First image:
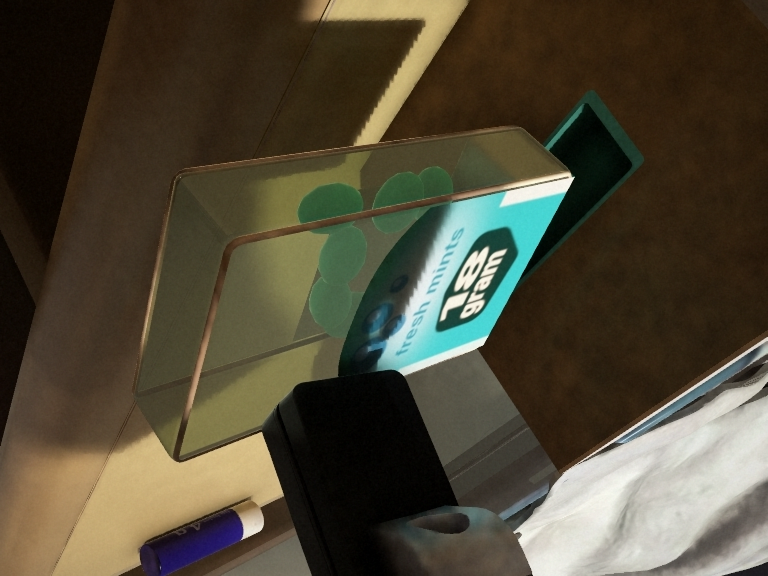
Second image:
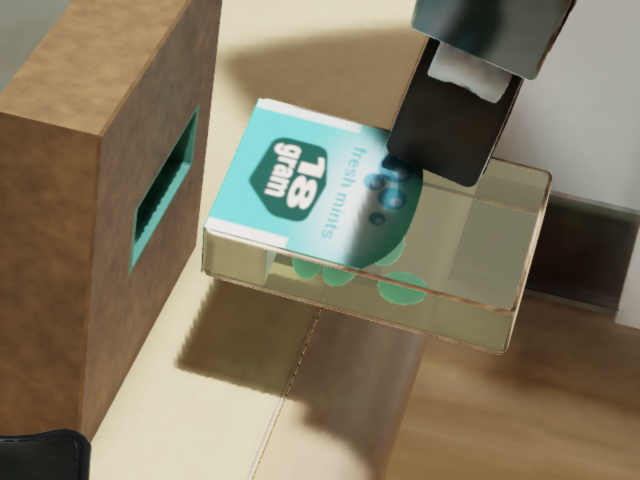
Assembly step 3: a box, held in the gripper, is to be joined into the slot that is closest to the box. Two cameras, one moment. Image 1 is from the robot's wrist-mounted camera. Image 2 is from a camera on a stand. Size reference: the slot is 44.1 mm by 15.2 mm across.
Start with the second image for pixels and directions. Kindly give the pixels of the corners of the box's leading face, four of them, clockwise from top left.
x=259, y=95, x=257, y=140, x=200, y=275, x=201, y=231

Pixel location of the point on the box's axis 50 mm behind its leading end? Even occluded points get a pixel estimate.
x=448, y=239

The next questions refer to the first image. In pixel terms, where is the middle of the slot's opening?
x=540, y=207

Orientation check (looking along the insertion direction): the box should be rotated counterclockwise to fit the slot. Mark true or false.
False

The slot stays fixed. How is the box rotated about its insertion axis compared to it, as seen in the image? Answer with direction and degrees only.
counterclockwise 14 degrees

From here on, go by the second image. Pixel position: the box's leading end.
x=230, y=183

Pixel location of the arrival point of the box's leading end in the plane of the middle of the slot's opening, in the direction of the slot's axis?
x=168, y=168

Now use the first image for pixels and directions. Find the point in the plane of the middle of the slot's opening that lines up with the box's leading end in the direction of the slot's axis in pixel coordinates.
x=547, y=227

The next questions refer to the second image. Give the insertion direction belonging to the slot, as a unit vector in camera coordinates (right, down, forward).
[-0.96, -0.23, 0.13]

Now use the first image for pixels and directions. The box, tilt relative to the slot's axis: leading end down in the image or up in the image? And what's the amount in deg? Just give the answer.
down, 1 degree

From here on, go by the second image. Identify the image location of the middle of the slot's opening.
x=165, y=186

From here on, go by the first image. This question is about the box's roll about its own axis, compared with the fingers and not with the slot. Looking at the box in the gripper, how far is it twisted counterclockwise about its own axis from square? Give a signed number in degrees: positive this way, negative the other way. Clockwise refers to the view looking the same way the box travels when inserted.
16

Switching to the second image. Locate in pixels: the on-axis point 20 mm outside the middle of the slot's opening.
x=250, y=207

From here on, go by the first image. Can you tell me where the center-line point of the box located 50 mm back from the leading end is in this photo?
x=281, y=303

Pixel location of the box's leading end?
x=500, y=241

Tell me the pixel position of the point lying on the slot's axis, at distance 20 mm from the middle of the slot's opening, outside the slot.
x=472, y=226

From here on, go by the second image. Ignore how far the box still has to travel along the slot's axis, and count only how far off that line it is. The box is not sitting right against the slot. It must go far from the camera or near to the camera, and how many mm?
Far from the camera, by 1.2 mm.

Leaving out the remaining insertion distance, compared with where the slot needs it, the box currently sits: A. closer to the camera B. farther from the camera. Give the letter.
A
